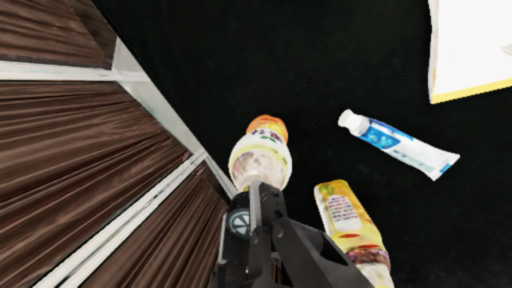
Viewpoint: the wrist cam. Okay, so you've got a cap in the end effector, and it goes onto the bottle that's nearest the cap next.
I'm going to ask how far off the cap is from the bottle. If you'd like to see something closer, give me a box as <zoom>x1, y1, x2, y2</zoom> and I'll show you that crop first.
<zoom>210, 160, 310, 260</zoom>
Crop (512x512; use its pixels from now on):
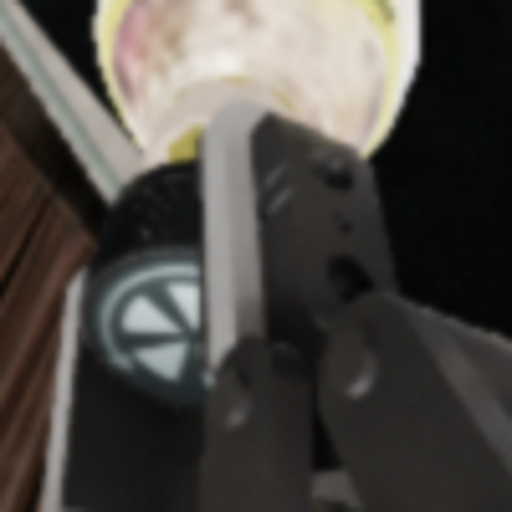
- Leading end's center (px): [213, 244]
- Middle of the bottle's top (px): [222, 187]
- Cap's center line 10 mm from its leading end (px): [201, 299]
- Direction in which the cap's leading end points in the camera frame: [0.14, -0.45, 0.88]
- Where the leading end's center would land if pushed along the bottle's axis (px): [222, 201]
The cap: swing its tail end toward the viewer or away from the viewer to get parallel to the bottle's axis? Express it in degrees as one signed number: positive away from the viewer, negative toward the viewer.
-9
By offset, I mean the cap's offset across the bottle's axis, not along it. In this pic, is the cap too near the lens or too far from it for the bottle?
Too far
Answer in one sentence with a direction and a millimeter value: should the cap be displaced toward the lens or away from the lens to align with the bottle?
It should be displaced 2 mm toward the lens.
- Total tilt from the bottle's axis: 9 deg
